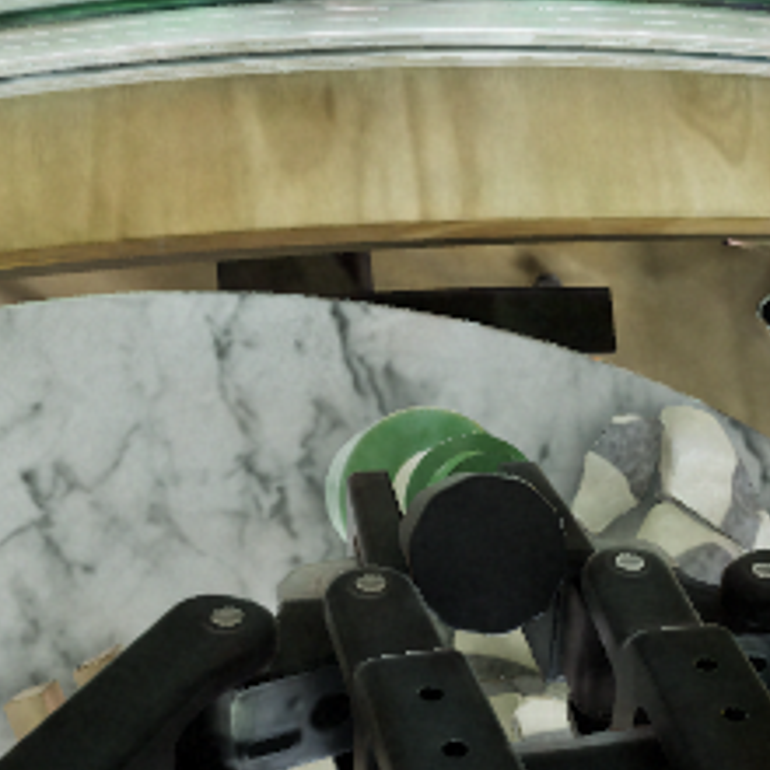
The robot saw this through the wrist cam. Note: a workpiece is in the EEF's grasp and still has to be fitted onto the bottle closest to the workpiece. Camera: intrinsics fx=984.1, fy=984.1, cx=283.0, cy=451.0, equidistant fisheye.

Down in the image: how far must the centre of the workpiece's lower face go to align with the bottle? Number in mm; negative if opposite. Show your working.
Leading end at [469, 548], bottle at [491, 507]
Gap along the axis ≈ 29.1 mm
Pushed straight on, it lands at [440, 536]
Its miss has a component of 28.8 px down in the image
Scale that way ≈ 5.56 px/mm
Offset = 28.8 / 5.56 = 5.2 mm
Final answer: -5.2

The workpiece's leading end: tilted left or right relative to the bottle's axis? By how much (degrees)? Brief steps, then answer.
Leading end at [469, 548]
10 mm back along its center line: [482, 554]
If it were straight, that would be at [481, 553]
The difference has a component of 0.5 px right
At about 6.98 px/mm, that's 0.5 / 6.98 = 0.1 mm
Its tail end leans asin(0.1 / 10) = 1° that way, so its leading end points left
Final answer: left, 1 deg
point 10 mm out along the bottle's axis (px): [502, 509]
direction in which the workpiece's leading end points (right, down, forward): [0.00, 0.02, 1.00]
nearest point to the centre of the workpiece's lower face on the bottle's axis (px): [529, 513]
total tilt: 1 deg
